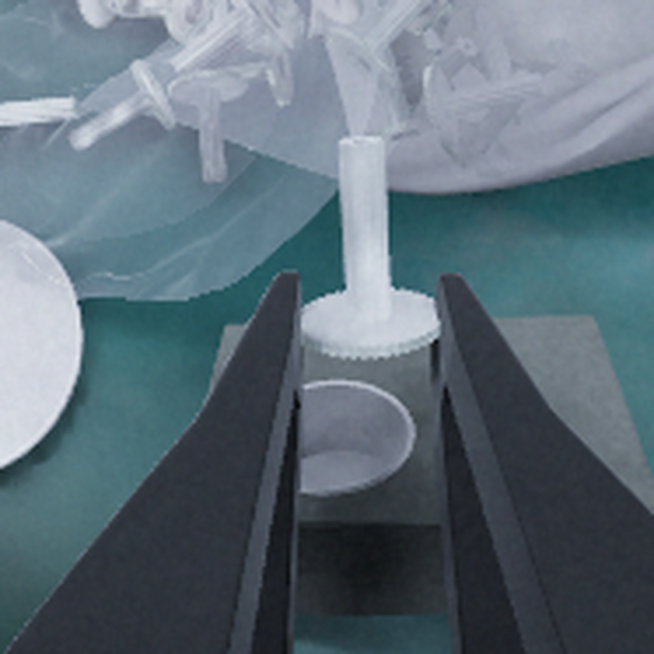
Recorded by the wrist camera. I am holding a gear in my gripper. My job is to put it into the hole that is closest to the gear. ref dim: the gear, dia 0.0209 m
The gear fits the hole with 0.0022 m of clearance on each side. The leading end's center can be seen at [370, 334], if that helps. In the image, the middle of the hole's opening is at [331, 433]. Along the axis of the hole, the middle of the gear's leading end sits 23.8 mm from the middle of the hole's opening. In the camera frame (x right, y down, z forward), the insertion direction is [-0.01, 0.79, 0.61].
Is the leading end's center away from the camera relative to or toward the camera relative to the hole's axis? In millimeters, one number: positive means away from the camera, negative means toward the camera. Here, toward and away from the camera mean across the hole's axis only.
-6.0

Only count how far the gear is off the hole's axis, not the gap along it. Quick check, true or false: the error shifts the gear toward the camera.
True

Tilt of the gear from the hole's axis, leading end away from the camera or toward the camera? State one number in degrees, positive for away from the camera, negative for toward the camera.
-11

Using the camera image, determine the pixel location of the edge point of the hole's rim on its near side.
[333, 489]

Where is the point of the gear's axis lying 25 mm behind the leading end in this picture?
[361, 158]

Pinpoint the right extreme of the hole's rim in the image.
[407, 427]

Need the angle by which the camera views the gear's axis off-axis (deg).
65°

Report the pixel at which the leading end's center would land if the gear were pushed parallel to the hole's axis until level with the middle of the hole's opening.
[376, 455]

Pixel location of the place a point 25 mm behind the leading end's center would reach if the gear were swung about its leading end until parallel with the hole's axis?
[364, 170]
